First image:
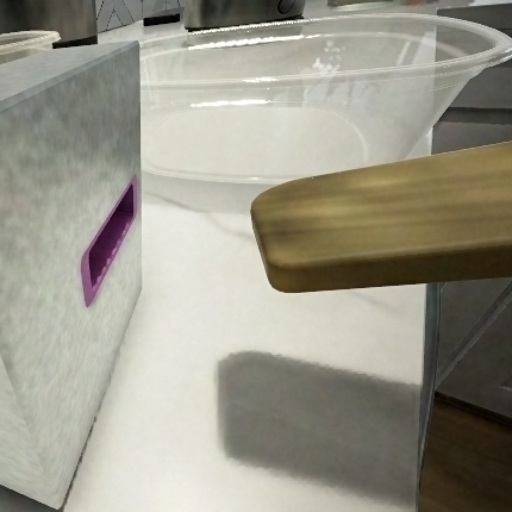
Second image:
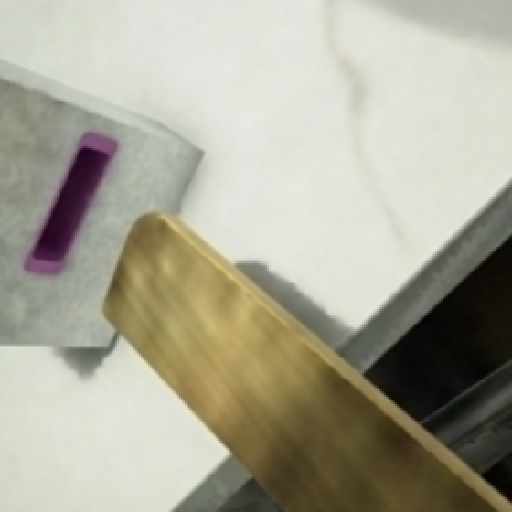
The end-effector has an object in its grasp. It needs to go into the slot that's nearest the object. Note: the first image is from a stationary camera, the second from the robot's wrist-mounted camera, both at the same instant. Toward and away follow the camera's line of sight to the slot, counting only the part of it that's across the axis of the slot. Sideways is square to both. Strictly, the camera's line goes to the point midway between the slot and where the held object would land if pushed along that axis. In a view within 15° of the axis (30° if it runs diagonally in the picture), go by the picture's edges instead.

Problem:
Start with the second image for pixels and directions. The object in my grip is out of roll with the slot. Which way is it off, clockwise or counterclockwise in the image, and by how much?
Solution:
Counterclockwise, by 2°.
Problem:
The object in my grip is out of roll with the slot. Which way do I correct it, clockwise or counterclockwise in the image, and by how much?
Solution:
Clockwise, by 2°.
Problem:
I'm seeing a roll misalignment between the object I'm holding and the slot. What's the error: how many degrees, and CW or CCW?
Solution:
2° CCW
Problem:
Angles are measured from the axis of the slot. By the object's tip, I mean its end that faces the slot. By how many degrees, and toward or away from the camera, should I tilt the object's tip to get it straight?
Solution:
15 degrees, toward the camera.
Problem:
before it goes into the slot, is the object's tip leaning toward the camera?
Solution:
no
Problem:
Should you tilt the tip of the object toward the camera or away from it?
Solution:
toward
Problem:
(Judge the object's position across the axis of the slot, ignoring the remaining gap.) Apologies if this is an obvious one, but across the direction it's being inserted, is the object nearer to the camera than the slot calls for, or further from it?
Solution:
nearer
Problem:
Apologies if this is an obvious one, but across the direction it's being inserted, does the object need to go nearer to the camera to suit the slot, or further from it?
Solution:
further
